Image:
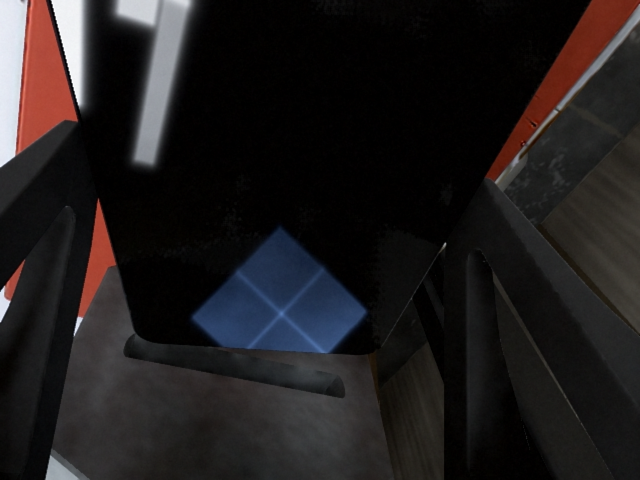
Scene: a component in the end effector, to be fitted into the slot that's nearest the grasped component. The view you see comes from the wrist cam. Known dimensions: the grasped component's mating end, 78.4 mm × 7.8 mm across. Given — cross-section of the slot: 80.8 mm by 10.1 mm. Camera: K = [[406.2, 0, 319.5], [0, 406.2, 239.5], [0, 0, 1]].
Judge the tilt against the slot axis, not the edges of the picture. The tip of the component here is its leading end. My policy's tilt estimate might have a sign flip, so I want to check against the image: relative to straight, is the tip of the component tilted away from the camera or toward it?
The tip is tilted away from the camera.
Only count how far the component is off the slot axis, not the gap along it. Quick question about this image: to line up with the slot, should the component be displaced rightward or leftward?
It should be displaced leftward.
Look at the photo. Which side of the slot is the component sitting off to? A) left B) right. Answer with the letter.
B
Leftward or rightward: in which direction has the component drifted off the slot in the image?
Rightward
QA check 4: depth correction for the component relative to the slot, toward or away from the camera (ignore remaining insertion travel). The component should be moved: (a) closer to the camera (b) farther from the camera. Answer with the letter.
b
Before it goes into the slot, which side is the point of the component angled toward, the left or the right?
It's angled toward the right.
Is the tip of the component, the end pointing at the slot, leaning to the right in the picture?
Yes
